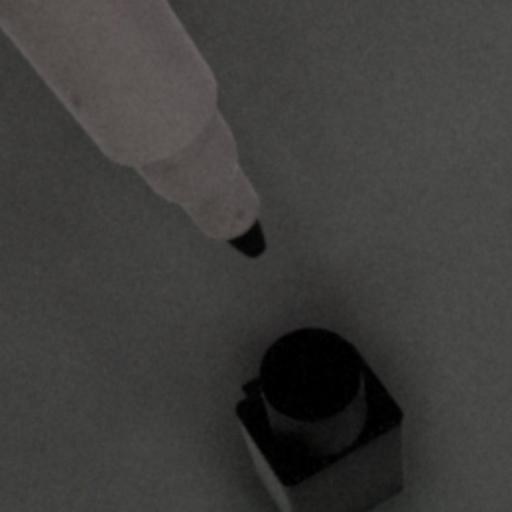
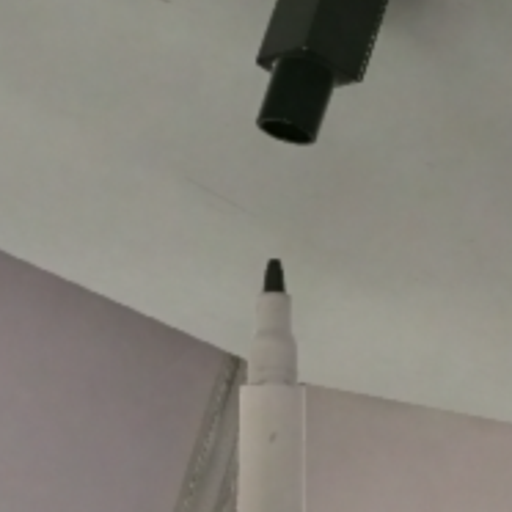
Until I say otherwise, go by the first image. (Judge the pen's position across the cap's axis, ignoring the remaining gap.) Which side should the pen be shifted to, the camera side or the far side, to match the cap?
The camera side, 3.9 mm.
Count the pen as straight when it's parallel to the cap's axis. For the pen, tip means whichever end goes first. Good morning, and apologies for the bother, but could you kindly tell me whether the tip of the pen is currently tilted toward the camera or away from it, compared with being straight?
Toward
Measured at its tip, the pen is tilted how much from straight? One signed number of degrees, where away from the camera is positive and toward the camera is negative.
-9°
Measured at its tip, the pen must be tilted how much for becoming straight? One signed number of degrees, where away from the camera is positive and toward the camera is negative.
+9°
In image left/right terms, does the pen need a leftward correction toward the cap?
No
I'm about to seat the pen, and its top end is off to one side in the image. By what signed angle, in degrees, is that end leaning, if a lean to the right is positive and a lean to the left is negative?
-14°
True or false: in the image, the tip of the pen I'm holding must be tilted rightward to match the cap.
False
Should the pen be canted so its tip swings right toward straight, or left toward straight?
Left
